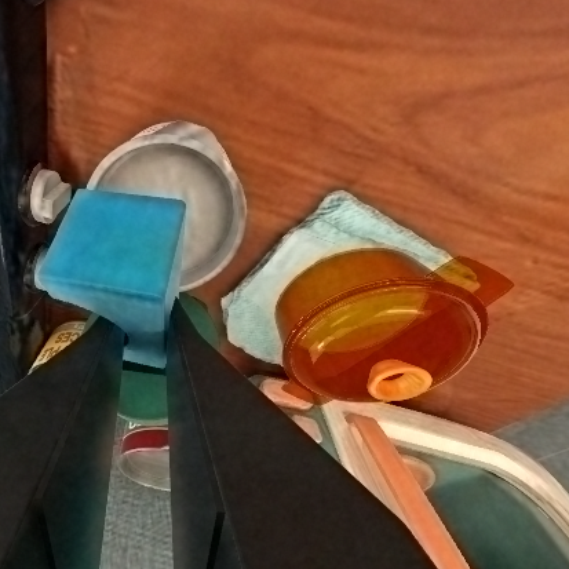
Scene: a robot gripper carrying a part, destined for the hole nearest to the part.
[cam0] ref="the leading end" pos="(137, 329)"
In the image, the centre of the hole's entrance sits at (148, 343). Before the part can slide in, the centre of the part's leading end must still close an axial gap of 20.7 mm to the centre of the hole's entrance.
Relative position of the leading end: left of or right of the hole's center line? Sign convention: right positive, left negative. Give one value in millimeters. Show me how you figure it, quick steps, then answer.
Leading end at (137, 329), hole at (148, 343)
Gap along the axis ≈ 20.7 mm
Pushed straight in, it lands at (141, 345)
Its miss has a component of 6.7 px left
Scale that way ≈ 1.99 px/mm
Offset = 6.7 / 1.99 = 3.4 mm
Answer: -3.4

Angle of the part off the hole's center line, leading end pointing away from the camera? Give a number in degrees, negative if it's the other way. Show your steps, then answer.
Leading end at (137, 329)
50 mm back along its center line: (121, 264)
If it were straight, that would be at (120, 261)
The difference has a component of 3.1 px closer to the camera
At about 2.9 px/mm, that's 3.1 / 2.9 = 1.1 mm
Its back end leans asin(1.1 / 50) = 1° that way, so its leading end points farther from the camera
Answer: +1

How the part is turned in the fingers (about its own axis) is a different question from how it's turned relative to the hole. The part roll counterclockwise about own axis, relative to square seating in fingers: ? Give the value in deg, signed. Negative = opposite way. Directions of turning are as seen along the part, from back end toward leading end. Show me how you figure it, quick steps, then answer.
Across its leading end, its midline runs from (105, 323) to (171, 336)
Square in the fingers, that would run from (103, 329) to (172, 330)
So it's rolled about 11° clockwise
Answer: -11
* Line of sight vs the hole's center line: 20°
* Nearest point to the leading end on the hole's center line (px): (145, 327)
